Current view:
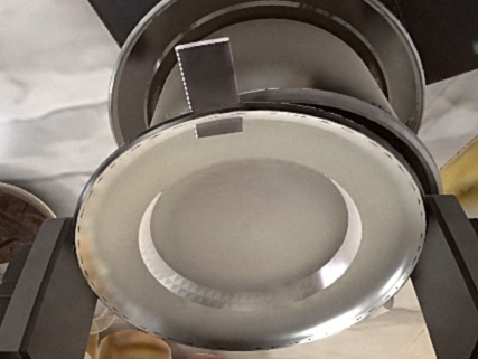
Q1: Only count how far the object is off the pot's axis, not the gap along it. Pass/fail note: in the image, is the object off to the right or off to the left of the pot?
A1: Off to the left

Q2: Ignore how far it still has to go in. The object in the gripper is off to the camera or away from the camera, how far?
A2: To the camera, 6 mm.
